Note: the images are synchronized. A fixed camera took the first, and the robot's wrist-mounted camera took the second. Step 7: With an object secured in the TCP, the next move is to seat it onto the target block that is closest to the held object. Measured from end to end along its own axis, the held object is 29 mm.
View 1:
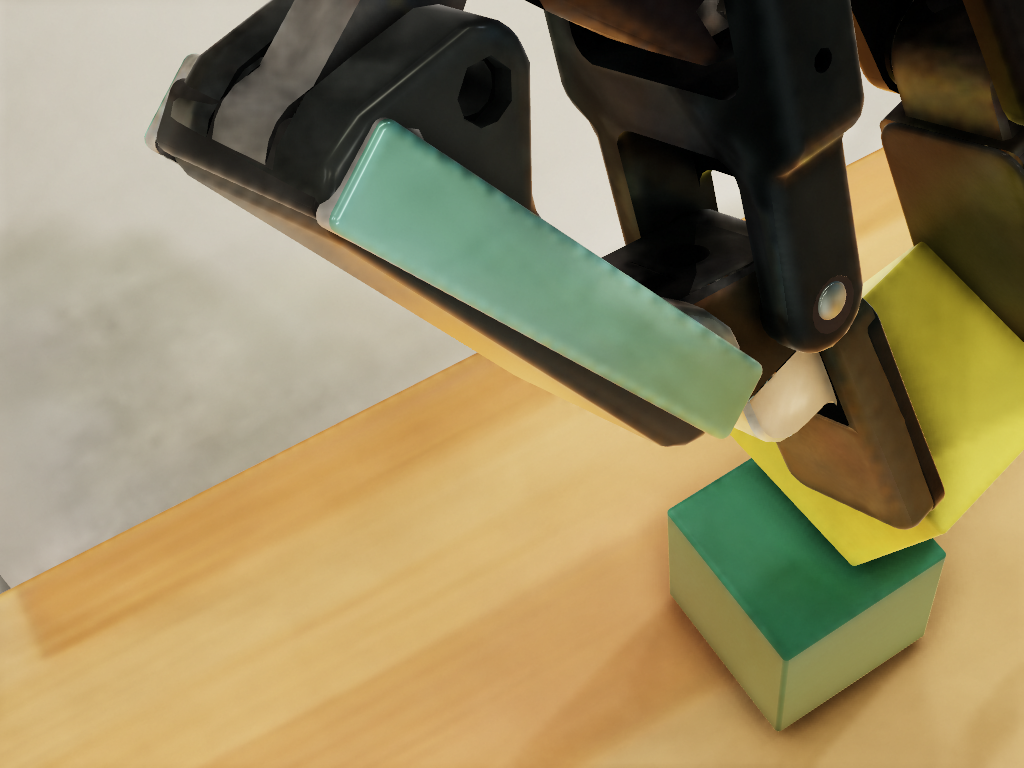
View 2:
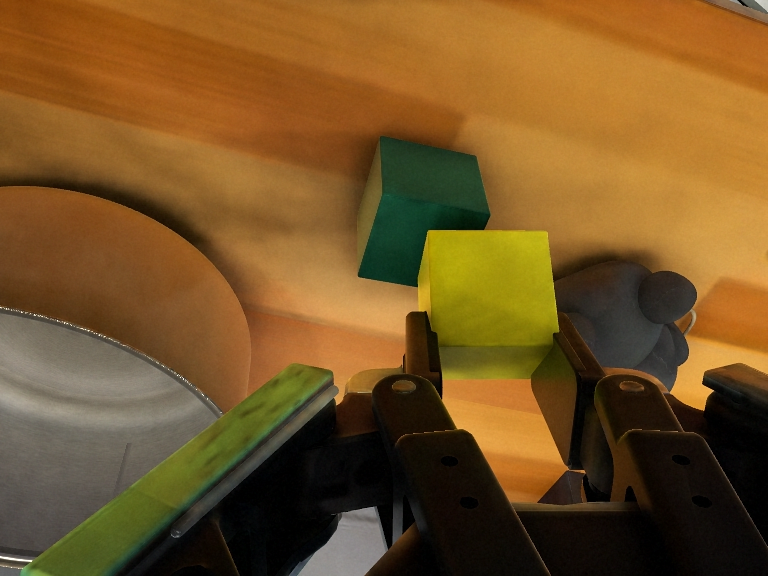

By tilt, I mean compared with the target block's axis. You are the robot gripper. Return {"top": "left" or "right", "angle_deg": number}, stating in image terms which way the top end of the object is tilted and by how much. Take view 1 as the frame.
{"top": "right", "angle_deg": 21}
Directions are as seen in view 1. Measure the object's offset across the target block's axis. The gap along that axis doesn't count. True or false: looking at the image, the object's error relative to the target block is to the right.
True
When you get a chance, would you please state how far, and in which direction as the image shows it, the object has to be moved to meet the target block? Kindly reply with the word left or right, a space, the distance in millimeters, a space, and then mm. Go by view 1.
left 4.3 mm
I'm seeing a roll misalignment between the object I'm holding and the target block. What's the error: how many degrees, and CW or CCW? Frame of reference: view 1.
13° CCW
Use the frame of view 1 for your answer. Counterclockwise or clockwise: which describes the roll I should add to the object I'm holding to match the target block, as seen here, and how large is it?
Clockwise, 13°.
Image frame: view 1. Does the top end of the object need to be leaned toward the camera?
No
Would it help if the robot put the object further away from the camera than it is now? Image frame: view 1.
No
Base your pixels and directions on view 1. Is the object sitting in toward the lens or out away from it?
out
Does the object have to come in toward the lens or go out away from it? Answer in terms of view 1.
in
